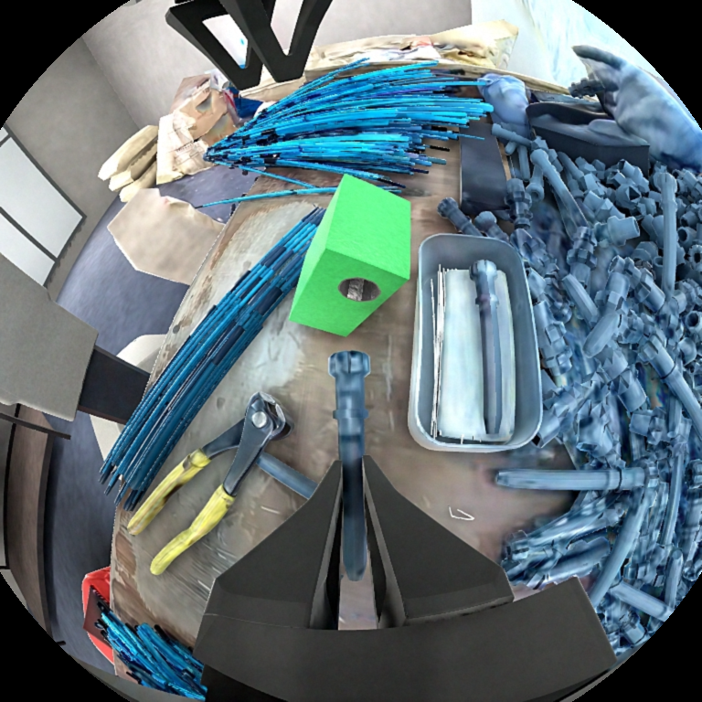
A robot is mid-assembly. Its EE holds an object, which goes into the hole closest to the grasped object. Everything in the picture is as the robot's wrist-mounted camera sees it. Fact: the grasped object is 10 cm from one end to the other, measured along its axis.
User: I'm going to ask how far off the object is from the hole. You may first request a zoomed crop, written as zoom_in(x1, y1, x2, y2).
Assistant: zoom_in(200, 180, 520, 500)
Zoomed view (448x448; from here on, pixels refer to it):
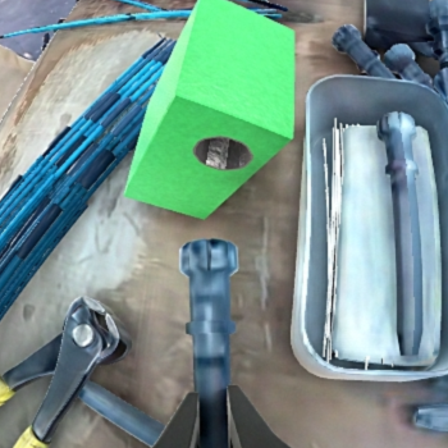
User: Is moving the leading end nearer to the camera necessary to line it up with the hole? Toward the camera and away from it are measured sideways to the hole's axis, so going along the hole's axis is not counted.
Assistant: yes
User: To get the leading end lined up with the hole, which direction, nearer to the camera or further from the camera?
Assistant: nearer
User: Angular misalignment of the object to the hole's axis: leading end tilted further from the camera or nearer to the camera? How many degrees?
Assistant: nearer, 5.3°
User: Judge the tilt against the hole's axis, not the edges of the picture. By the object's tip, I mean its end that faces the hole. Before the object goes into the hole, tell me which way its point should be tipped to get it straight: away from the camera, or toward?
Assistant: Away
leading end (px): (208, 244)
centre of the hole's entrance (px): (222, 154)
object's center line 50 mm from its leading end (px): (213, 409)
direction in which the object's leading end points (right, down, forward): [-0.03, -0.96, 0.28]
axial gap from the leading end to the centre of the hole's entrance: 31.0 mm
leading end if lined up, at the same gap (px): (210, 240)
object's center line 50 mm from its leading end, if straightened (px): (184, 409)
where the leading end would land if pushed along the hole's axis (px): (220, 160)
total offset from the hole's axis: 4.0 mm
